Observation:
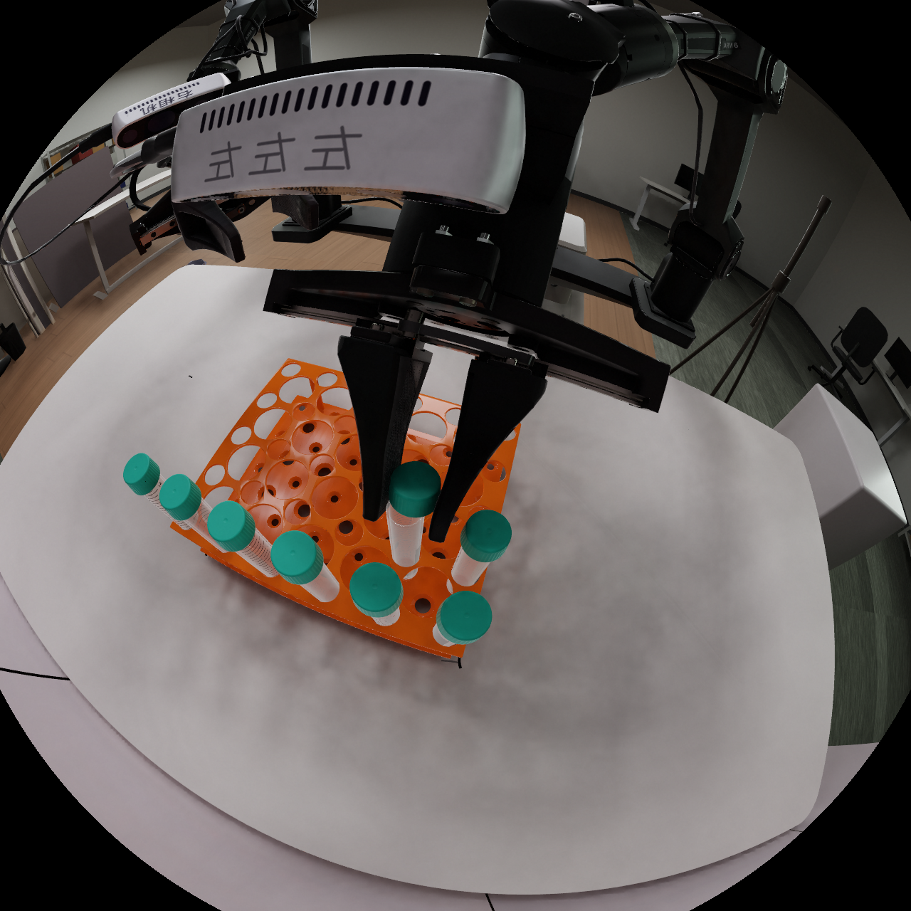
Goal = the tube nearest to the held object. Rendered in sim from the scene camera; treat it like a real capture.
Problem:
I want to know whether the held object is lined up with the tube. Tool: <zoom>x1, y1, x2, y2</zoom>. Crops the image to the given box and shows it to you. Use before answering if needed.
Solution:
<zoom>360, 450, 470, 560</zoom>
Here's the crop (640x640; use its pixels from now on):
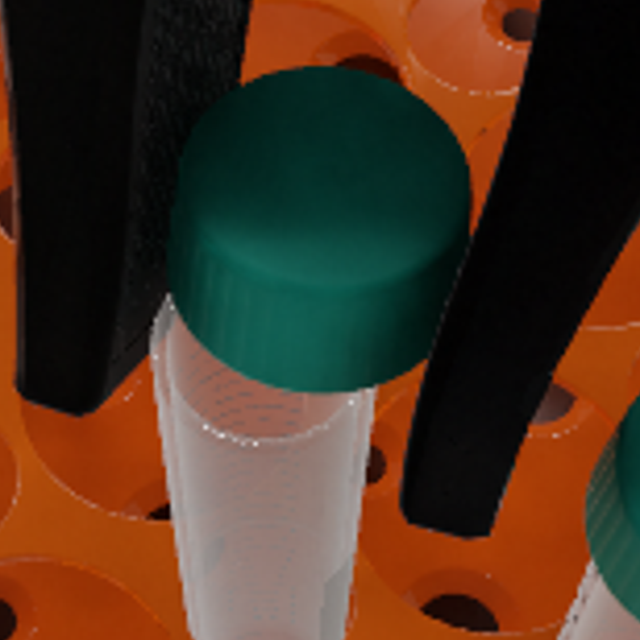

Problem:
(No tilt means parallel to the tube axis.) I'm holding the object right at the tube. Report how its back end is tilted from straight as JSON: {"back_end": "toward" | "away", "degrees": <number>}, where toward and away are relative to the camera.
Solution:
{"back_end": "away", "degrees": 7}

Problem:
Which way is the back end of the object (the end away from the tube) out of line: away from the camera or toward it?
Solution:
Away from the camera

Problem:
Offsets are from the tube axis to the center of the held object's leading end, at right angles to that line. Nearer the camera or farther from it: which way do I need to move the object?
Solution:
Nearer the camera.

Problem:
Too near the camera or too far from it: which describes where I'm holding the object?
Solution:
Too far from it.

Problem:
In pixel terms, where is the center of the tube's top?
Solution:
(265, 347)

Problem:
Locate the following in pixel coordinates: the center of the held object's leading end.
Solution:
(316, 268)

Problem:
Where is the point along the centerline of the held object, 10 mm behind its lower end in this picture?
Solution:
(325, 185)

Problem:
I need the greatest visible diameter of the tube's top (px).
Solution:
230

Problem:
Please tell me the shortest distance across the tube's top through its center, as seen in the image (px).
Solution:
206

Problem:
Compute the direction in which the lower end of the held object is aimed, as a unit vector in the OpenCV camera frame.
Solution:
[-0.15, 0.65, 0.74]

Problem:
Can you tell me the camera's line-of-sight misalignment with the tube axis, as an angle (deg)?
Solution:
25

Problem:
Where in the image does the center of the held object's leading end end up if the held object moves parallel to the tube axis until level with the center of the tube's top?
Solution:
(315, 293)

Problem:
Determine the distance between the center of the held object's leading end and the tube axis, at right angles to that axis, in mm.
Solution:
6
